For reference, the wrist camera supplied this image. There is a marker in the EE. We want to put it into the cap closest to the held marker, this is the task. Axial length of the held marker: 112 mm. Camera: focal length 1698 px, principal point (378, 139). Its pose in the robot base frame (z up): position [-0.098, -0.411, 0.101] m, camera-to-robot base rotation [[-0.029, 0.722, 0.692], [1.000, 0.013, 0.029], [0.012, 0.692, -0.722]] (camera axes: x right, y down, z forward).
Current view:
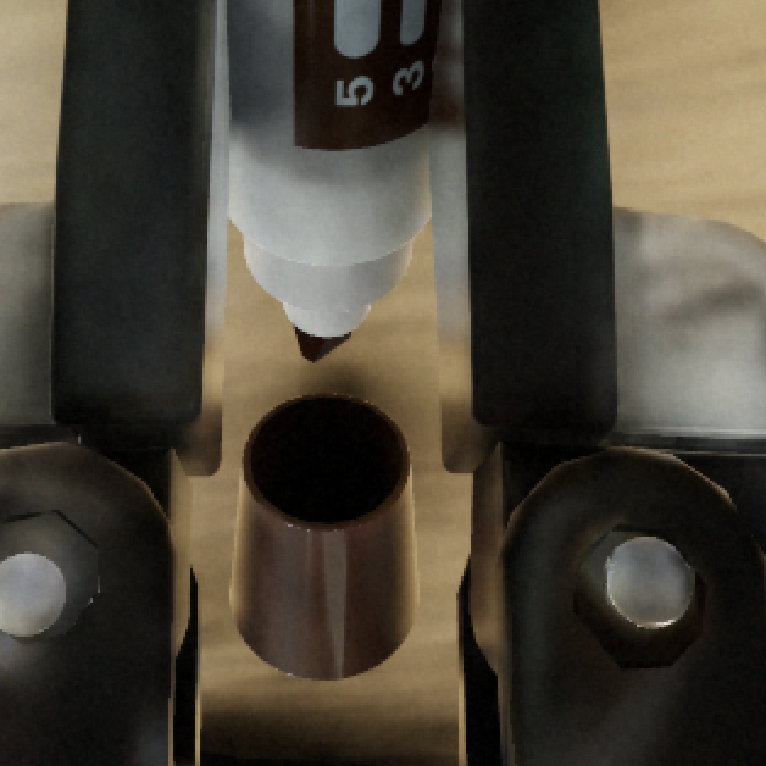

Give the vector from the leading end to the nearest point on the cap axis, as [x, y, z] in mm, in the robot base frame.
[0.0, -0.2, -5.7]

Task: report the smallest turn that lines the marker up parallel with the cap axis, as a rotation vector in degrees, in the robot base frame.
[0, -3, 0]

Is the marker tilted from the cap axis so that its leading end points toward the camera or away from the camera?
Away

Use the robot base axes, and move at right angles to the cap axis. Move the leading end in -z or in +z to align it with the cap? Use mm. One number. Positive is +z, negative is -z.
-5.7

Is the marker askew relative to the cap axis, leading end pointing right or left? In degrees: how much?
0°

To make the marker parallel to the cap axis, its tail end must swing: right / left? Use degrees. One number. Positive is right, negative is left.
0

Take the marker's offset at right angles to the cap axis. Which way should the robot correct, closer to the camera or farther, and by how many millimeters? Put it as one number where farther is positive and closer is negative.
+5.7 mm

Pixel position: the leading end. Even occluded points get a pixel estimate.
(329, 349)

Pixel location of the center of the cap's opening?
(326, 458)

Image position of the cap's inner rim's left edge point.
(249, 457)

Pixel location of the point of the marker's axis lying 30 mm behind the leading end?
(336, 83)

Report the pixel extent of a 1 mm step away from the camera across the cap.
9.1

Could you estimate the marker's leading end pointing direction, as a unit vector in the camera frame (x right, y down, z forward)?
[-0.04, 0.68, 0.73]

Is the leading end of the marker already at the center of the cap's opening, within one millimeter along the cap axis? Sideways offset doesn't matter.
No

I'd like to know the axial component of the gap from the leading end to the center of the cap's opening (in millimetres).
22.5 mm

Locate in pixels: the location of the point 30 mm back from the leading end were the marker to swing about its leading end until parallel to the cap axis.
(333, 65)

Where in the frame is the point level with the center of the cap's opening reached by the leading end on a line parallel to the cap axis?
(327, 511)
